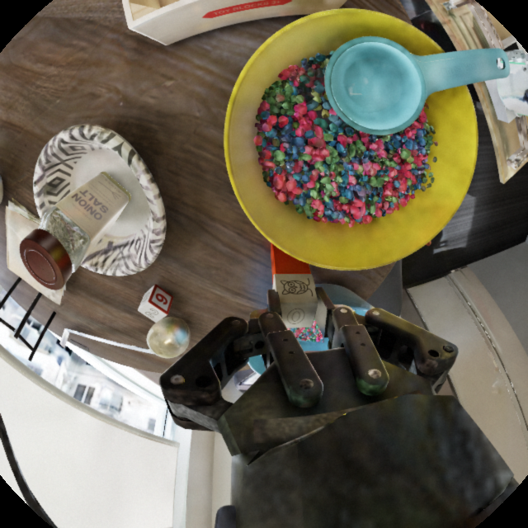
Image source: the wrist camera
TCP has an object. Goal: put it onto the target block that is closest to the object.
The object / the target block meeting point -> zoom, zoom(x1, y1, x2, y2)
zoom(250, 240, 350, 340)
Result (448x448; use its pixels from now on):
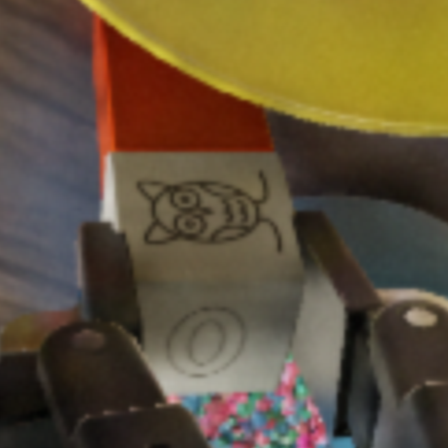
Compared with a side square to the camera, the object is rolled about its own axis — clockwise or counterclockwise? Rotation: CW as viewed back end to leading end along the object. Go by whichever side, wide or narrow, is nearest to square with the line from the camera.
Clockwise
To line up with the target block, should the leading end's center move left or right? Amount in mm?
Right, 0.7 mm
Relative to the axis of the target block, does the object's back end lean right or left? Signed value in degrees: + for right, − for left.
1
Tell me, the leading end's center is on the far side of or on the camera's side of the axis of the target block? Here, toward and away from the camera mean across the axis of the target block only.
Camera's side
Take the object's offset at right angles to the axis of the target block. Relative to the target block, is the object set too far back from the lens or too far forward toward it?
Too far forward toward the lens, 1.7 mm.
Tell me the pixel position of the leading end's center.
[184, 211]
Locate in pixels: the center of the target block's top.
[188, 210]
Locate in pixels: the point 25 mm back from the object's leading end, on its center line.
[202, 320]
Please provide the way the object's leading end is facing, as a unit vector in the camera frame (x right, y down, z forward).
[-0.04, -0.63, 0.77]
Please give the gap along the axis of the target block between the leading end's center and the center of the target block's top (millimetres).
1.7 mm
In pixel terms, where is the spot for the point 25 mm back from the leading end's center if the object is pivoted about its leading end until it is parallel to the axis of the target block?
[200, 320]
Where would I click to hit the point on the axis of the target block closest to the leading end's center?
[189, 217]
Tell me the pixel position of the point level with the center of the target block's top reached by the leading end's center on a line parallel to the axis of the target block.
[183, 204]
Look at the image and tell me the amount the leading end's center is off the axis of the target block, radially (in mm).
1.9 mm
